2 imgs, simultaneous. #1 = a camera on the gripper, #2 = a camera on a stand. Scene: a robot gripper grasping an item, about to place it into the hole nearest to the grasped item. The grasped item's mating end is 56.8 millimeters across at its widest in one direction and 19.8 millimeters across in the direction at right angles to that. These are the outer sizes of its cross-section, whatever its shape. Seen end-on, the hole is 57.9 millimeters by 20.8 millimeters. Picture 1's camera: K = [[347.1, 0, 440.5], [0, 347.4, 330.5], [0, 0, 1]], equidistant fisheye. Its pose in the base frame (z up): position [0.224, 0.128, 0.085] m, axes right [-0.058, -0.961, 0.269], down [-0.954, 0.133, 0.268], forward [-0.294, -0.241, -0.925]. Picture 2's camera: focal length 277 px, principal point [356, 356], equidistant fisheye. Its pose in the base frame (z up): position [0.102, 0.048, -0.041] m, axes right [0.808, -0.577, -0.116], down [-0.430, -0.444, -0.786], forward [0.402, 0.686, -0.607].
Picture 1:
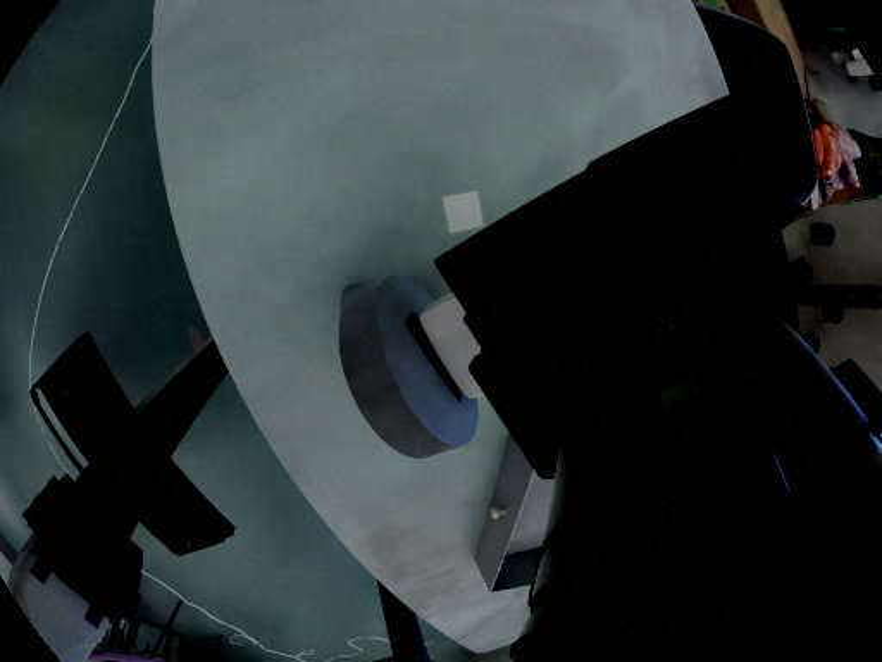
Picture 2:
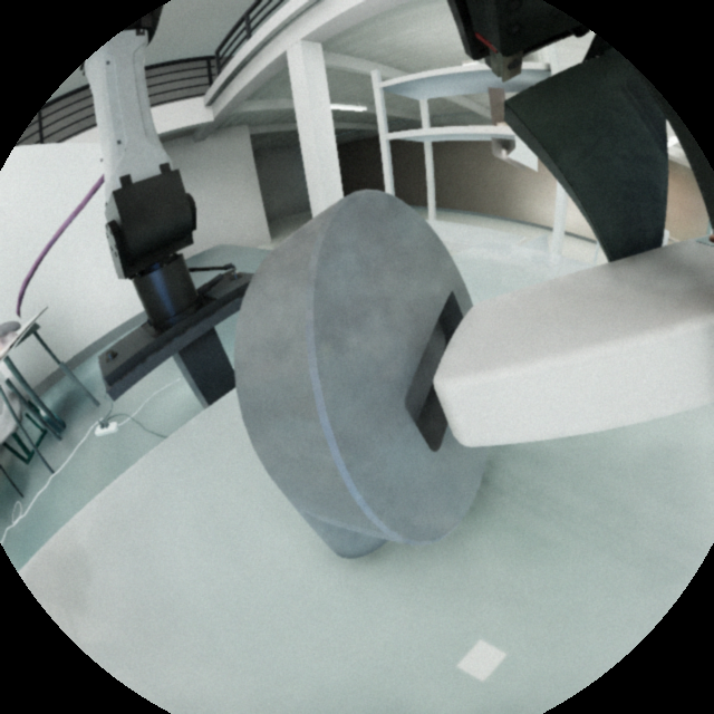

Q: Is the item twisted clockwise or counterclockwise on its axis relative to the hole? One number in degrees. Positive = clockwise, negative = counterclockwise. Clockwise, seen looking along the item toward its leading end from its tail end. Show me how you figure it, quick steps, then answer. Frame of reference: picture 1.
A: Across its leading end, its midline runs from [420, 315] to [465, 390]
Matched to the hole, that would run from [419, 318] to [466, 386]
So it's rolled about 9° clockwise
Answer: 9
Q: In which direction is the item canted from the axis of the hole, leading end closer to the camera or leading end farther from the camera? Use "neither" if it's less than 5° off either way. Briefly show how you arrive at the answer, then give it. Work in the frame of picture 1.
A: If it were straight, the item would be seen about 69° from end-on
It's seen about 68° from end-on
Its tail end leans 69 - 68 = 1° closer to the camera, so its leading end points farther from the camera
Answer: neither
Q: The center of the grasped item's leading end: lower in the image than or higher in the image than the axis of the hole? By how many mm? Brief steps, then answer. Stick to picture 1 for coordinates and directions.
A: Leading end at [444, 354], hole at [436, 357]
Gap along the axis ≈ 4.3 mm
Pushed straight in, it lands at [437, 357]
Its miss has a component of 0.6 px down in the image
Scale that way ≈ 1.79 px/mm
Offset = 0.6 / 1.79 = 0.3 mm
Answer: Lower, 0.3 mm
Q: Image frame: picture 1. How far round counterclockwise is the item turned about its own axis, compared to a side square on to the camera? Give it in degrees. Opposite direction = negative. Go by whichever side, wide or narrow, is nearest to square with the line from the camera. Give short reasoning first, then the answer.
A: Across its leading end, its midline runs from [420, 315] to [465, 390]
Square to the camera, that would run from [425, 312] to [462, 395]
So it's rolled about 17° counterclockwise
Answer: 17
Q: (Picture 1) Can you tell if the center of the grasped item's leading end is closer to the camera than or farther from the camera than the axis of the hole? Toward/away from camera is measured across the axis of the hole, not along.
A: Farther
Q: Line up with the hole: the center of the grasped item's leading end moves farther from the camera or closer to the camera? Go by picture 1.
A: Closer
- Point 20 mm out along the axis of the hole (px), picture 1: [467, 342]
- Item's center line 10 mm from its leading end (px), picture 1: [459, 347]
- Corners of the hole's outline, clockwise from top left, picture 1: [411, 307], [462, 382], [460, 404], [403, 324]
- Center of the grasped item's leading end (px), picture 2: [462, 360]
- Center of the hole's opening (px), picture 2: [447, 357]
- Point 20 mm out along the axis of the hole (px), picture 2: [514, 343]
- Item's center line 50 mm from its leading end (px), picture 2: [633, 320]
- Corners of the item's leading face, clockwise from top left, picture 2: [466, 305], [482, 351], [450, 447], [423, 378]
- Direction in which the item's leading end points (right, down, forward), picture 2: [-0.75, 0.20, 0.63]
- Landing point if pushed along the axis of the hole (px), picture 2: [448, 363]
